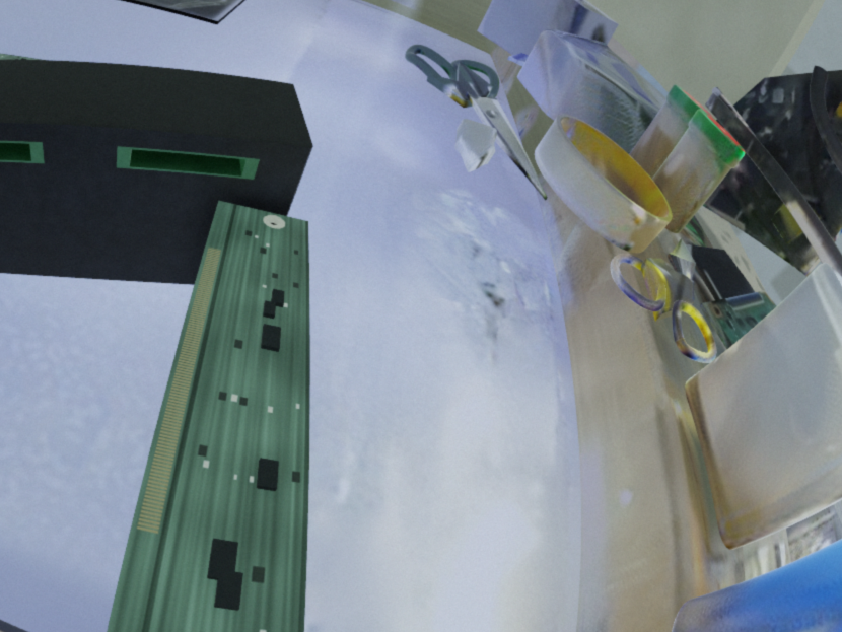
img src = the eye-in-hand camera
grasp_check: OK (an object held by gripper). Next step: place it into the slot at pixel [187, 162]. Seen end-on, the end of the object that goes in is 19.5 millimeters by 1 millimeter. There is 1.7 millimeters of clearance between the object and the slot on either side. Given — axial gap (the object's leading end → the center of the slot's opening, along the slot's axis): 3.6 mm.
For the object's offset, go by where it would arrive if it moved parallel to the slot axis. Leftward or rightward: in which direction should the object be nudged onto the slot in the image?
Leftward
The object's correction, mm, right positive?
-14.5 mm
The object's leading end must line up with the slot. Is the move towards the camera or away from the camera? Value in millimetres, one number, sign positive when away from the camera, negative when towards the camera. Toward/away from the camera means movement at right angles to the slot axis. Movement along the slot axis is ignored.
-12.3
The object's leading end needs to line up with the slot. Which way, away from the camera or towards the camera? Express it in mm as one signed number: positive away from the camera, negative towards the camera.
-12.3
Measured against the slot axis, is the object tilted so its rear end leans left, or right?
Left
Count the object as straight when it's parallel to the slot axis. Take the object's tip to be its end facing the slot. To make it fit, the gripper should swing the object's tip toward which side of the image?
Left
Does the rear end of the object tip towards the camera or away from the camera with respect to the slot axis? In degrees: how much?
Towards, 15°
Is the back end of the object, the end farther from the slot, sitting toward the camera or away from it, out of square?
Toward the camera
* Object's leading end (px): (263, 212)
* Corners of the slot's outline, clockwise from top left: (130, 149), (246, 159), (241, 176), (129, 166)
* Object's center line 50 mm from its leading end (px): (237, 406)
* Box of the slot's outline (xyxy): [129, 149, 246, 176]
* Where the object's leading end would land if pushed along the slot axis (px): (261, 201)
